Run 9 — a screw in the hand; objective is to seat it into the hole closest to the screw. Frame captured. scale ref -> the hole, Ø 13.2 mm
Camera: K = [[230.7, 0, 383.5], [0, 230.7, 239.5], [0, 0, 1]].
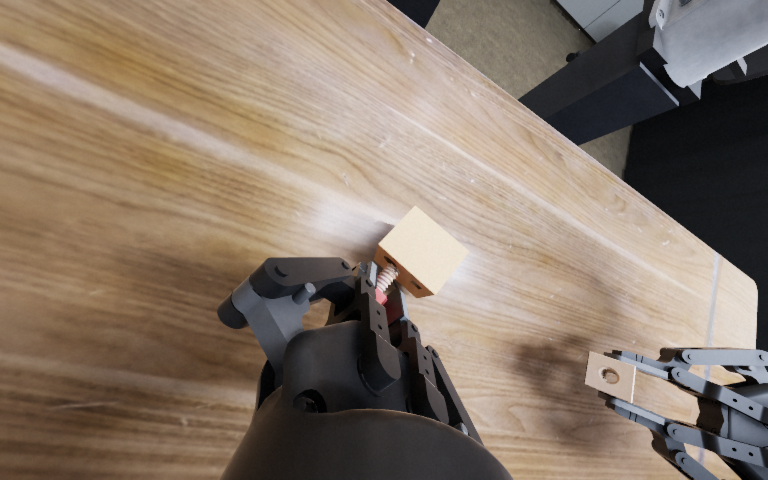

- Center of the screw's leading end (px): [394, 267]
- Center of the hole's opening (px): [390, 261]
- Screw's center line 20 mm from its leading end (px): [377, 287]
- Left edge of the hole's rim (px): [383, 256]
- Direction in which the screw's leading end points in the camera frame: [0.66, -0.70, 0.27]
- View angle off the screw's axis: 78°
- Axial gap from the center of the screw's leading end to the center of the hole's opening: 1 mm
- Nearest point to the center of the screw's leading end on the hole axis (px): [389, 262]
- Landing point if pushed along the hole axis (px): [395, 266]
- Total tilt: 1°
